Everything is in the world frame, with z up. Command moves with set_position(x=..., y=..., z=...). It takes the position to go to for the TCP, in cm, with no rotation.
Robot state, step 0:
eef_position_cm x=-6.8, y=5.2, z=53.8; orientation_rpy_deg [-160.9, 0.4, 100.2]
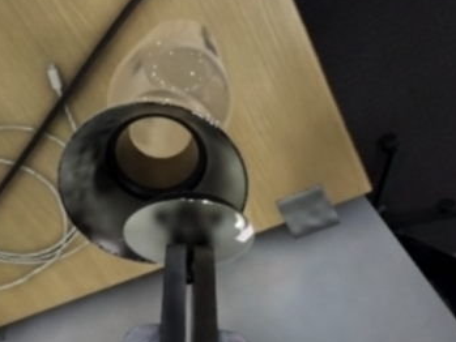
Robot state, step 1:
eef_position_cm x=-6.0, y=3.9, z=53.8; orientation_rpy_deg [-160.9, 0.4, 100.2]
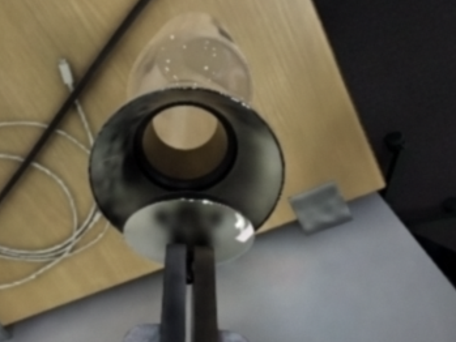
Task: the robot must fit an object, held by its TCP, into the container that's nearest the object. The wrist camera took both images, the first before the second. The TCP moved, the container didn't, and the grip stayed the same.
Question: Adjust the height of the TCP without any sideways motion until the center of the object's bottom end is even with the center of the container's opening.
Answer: set_position(x=-6.0, y=3.9, z=52.8)
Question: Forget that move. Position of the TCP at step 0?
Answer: x=-6.8, y=5.2, z=53.8
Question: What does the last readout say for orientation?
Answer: [-160.9, 0.4, 100.2]
